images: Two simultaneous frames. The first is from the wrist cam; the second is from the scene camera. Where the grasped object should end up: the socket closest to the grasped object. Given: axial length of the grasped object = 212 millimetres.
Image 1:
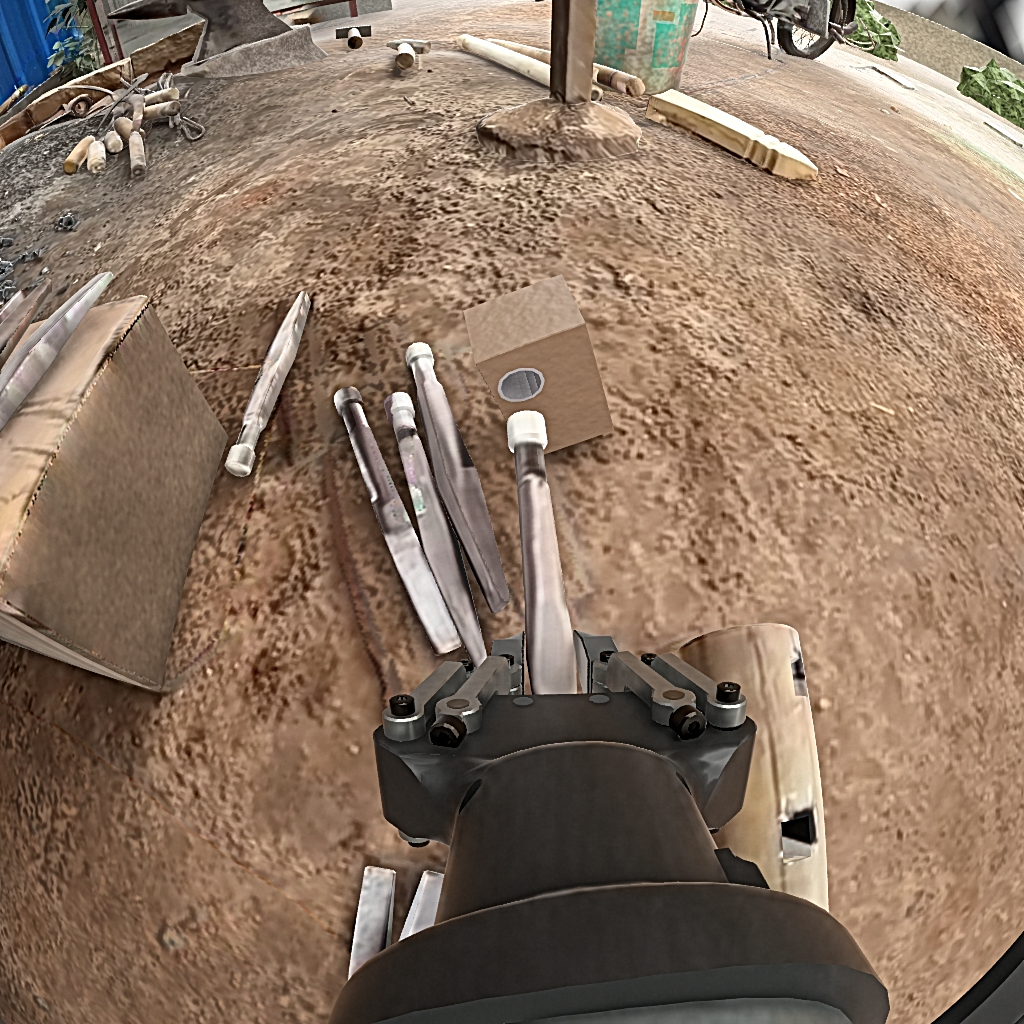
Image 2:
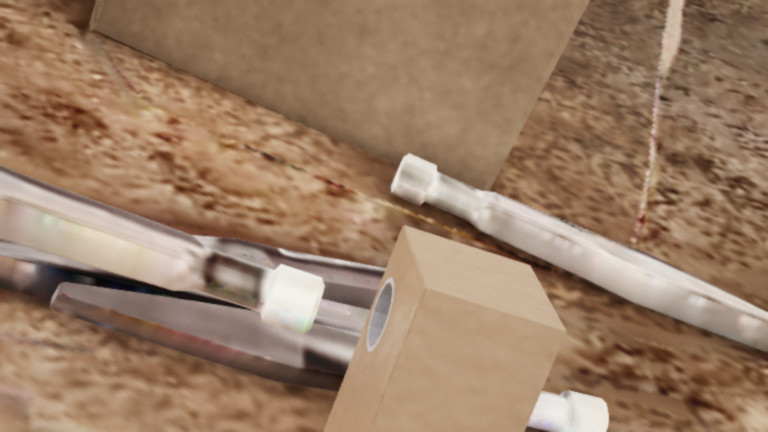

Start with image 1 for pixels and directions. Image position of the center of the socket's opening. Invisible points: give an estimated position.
(521, 385)

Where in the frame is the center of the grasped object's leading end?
(525, 419)

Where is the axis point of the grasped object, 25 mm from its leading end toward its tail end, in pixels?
(529, 458)

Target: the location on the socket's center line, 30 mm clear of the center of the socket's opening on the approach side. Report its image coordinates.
(532, 425)

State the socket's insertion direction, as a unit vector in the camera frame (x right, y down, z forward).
[-0.19, -0.83, 0.52]

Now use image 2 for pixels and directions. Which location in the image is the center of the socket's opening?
(380, 314)

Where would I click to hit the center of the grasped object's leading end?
(317, 307)

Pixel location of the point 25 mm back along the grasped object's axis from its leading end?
(245, 284)

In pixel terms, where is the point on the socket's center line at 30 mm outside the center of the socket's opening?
(295, 288)

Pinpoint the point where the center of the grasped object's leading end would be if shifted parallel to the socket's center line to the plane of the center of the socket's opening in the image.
(373, 324)

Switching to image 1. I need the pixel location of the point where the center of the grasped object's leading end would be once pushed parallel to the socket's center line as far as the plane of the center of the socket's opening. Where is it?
(517, 393)

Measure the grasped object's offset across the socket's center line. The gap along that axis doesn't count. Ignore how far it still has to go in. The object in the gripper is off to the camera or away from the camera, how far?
Away from the camera, 5.8 mm.

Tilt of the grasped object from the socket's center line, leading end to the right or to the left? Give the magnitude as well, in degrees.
Right, 8°

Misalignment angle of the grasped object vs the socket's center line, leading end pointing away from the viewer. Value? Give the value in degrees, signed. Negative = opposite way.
-2

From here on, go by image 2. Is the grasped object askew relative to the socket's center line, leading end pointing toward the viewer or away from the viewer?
Toward

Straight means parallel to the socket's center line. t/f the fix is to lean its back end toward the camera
true

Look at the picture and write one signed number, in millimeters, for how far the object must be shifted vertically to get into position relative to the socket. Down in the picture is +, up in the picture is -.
-4.0 mm

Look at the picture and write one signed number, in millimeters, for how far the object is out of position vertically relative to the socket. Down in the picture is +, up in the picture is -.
+4.0 mm
